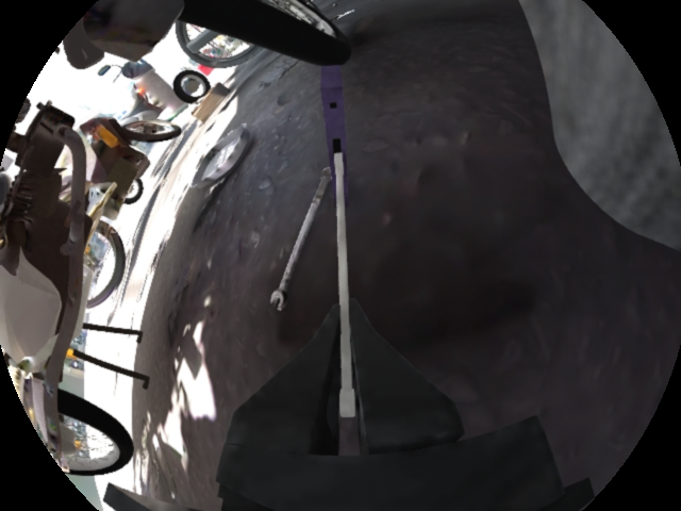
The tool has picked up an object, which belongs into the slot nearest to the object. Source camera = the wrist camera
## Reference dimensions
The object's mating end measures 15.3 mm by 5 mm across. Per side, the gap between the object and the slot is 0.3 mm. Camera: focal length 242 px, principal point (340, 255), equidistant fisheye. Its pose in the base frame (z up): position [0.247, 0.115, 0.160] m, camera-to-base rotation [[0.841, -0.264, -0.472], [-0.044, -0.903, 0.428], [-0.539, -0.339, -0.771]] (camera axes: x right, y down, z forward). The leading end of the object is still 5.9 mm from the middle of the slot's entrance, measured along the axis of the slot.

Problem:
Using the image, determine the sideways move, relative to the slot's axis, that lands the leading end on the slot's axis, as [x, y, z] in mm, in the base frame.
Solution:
[1.2, 0.0, 3.9]
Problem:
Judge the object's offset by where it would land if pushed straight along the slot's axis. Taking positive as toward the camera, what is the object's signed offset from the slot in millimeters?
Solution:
-4 mm
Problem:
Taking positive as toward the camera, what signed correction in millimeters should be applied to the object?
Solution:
+4 mm
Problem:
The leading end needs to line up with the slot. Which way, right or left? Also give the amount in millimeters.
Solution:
left, 1 mm
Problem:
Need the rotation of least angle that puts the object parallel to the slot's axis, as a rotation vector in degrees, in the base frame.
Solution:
[2, 0, 0]
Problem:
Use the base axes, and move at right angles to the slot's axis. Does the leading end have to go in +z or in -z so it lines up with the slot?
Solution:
+z
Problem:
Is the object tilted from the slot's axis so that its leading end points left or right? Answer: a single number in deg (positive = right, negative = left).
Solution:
1
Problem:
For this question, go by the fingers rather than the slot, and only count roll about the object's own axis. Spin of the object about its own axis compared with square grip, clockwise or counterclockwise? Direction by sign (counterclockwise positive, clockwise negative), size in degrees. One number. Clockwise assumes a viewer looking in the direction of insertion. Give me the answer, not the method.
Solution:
1
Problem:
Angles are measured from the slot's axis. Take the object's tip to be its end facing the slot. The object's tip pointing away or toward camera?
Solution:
away
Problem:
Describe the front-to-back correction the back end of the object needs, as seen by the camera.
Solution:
Leaning away from the camera
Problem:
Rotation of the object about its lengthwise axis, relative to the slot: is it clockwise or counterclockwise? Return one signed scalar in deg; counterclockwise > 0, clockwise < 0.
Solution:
2
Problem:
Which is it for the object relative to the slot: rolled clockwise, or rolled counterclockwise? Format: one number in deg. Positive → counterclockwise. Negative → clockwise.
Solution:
2
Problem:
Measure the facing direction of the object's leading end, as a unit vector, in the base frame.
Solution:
[-0.01, 1.00, -0.04]
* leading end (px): (338, 157)
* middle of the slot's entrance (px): (336, 147)
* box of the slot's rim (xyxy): [331, 138, 341, 156]
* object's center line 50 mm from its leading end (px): (340, 213)
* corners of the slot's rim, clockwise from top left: (331, 139), (340, 138), (341, 155), (333, 156)
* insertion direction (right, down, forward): [-0.04, -0.90, 0.43]
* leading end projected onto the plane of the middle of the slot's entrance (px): (338, 151)
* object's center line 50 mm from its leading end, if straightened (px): (342, 215)
